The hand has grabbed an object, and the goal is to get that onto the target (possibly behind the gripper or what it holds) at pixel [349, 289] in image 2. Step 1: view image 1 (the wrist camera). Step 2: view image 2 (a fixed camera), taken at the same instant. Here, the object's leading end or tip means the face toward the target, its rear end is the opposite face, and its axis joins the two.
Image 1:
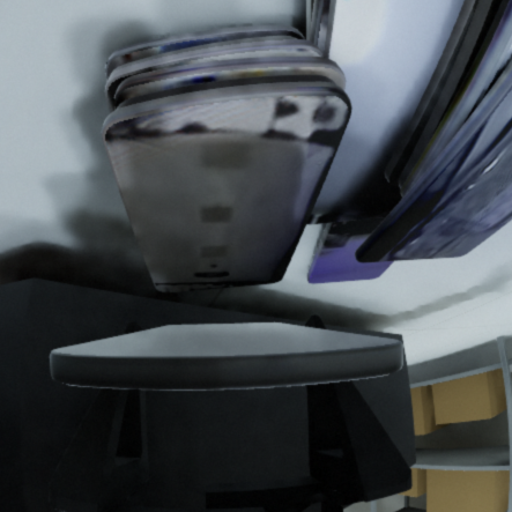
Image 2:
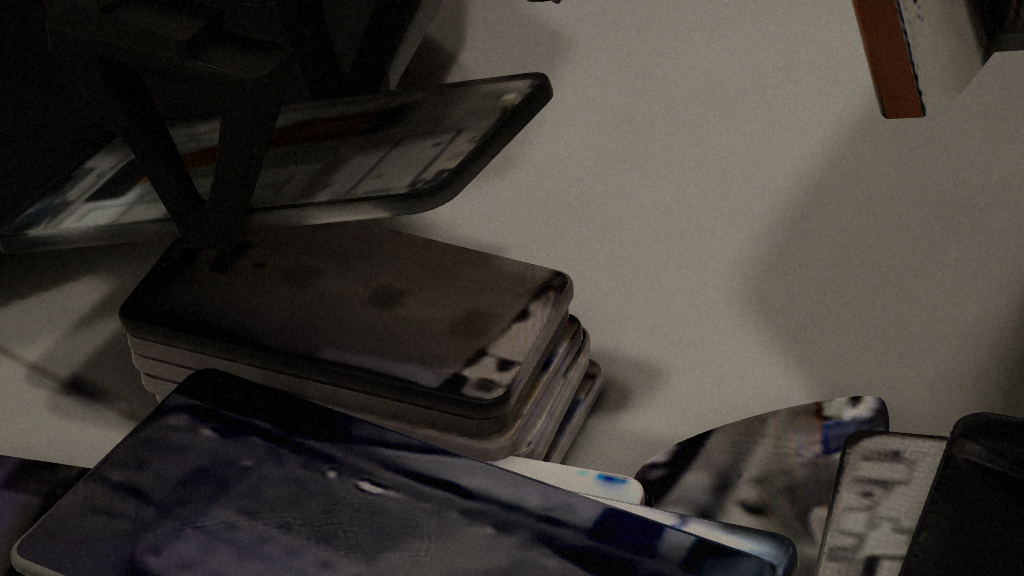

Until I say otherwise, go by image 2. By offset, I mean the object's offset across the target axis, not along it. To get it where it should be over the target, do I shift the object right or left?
right
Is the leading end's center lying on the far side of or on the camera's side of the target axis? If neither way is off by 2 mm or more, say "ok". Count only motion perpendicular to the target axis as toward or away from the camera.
far side
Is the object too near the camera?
No
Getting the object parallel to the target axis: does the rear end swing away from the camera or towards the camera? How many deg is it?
towards, 10°
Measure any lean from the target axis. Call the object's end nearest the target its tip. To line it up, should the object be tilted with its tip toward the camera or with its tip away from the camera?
Tilt it 10° with its tip away from the camera.
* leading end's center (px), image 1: (224, 330)
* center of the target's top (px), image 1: (216, 232)
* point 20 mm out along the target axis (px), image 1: (218, 275)
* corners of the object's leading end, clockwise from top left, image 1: (30, 352), (168, 324), (276, 321), (422, 341)
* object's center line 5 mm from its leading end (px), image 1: (224, 341)
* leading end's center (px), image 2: (271, 173)
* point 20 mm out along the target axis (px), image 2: (342, 232)
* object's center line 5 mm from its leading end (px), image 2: (265, 158)
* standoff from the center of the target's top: 36.4 mm
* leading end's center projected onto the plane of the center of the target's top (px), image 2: (285, 278)
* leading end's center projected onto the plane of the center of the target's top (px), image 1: (220, 255)
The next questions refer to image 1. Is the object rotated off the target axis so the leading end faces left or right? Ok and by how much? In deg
right, 1°
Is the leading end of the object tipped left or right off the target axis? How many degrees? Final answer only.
right, 1°
